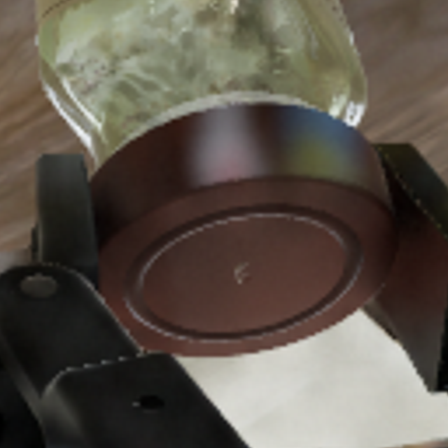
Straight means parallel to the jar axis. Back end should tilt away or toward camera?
toward
